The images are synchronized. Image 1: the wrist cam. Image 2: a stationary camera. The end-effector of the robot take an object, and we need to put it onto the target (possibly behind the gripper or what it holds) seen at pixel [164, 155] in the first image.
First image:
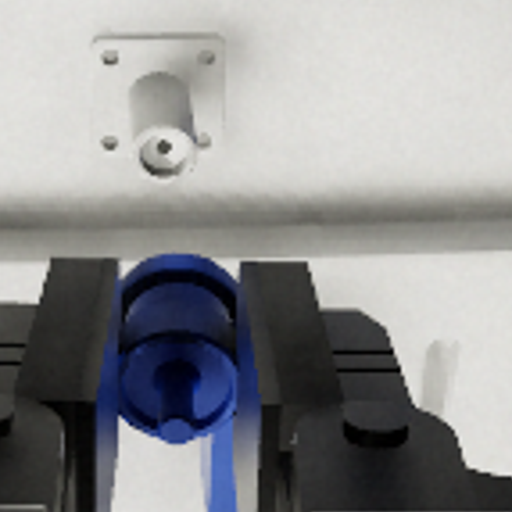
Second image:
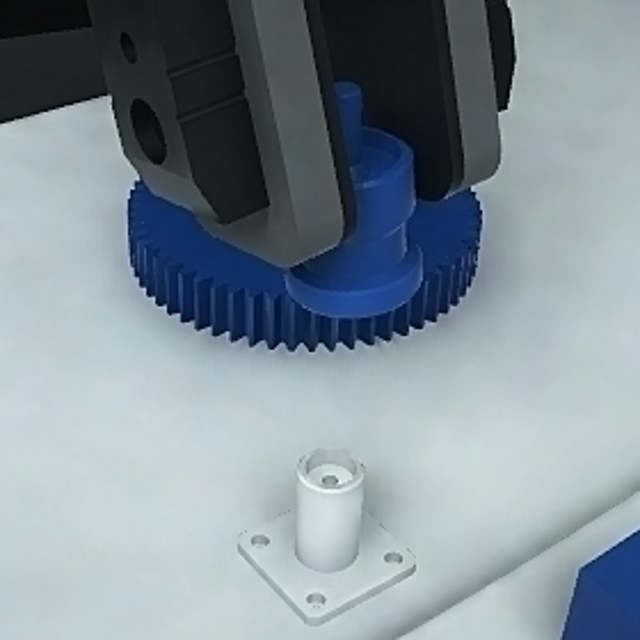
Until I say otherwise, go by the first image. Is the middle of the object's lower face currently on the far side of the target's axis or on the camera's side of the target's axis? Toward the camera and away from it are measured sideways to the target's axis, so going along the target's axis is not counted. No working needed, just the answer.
far side
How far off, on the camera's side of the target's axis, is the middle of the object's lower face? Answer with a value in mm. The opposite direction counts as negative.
-2.5
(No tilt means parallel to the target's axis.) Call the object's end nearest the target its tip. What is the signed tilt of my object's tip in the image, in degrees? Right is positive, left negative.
4°
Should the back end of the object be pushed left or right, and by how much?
Right, 4°
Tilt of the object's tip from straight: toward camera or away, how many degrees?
Away, 4°
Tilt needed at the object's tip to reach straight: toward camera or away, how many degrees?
Toward, 4°
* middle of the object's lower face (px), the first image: (178,309)
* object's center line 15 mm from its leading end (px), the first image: (176,388)
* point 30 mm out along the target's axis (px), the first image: (182,295)
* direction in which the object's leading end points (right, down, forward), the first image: [0.00, -0.38, 0.93]
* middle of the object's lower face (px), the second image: (354,281)
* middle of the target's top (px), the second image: (331,467)
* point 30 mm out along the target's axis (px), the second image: (342,261)
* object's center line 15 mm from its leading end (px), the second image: (346,156)
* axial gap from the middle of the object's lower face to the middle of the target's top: 29.0 mm
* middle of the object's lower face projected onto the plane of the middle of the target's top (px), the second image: (341,480)
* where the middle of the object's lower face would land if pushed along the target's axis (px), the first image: (162,173)
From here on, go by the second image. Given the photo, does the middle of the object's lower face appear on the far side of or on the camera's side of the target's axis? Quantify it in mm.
2.2 mm to the camera's side
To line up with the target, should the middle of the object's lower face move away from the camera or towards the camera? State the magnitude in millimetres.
2.2 mm away
